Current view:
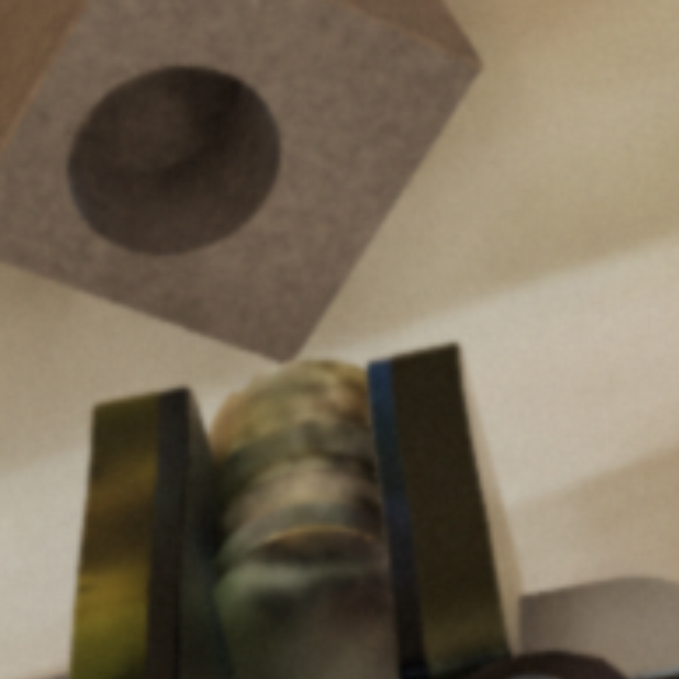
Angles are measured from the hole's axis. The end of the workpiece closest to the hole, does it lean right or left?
It leans right.
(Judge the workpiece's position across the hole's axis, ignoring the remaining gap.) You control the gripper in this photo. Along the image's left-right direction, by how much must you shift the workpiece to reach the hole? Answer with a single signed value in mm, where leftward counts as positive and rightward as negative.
+1.2 mm
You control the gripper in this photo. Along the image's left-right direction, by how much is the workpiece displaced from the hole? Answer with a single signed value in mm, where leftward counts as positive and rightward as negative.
-1.2 mm
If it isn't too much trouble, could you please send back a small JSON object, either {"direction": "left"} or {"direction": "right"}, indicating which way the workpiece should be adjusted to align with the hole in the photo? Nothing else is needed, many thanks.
{"direction": "left"}
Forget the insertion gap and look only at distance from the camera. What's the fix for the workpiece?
Move it toward the camera.
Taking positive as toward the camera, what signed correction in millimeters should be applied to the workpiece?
+8.3 mm
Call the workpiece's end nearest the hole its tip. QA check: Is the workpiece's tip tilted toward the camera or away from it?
The tip is tilted 8° away from the camera.
